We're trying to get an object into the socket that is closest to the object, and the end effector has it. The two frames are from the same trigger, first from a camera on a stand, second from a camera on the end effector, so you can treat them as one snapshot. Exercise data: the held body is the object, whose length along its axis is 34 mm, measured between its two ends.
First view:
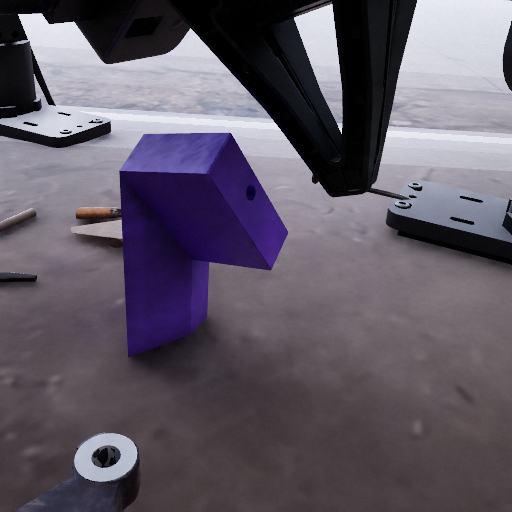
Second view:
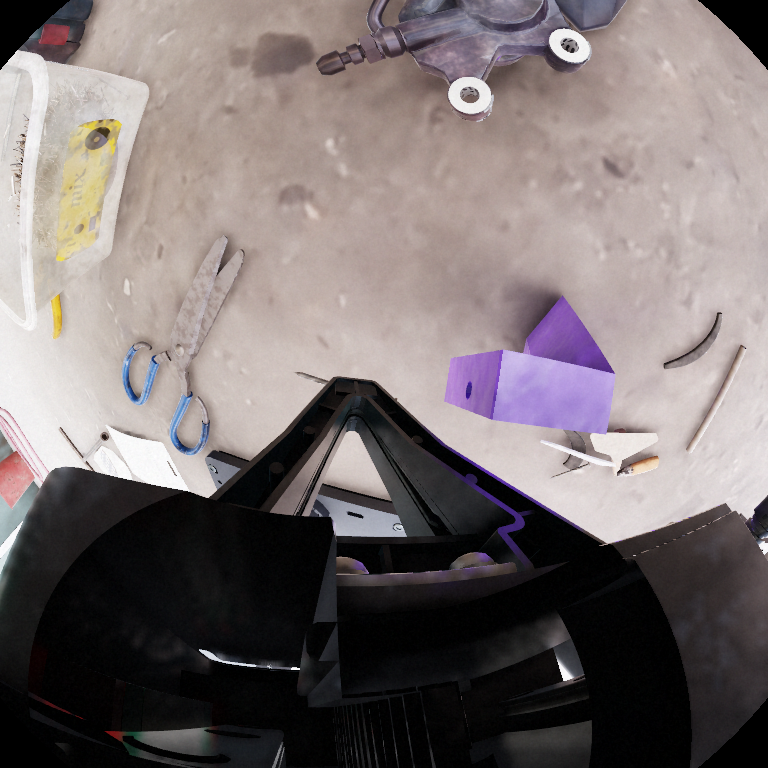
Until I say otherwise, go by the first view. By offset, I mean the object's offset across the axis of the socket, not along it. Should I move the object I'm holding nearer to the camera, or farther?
I should move it nearer.
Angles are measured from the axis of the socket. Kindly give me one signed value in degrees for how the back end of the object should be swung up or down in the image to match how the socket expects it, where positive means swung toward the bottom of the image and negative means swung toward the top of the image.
-10°
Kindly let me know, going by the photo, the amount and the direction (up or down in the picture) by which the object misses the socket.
Up, 6.1 mm
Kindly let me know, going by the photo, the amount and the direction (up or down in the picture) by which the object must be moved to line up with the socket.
Down, 6.1 mm
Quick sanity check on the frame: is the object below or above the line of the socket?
Above
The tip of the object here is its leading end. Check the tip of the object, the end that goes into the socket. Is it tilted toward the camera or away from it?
Away from it
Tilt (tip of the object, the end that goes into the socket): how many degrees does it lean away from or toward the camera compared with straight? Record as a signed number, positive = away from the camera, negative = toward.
2°
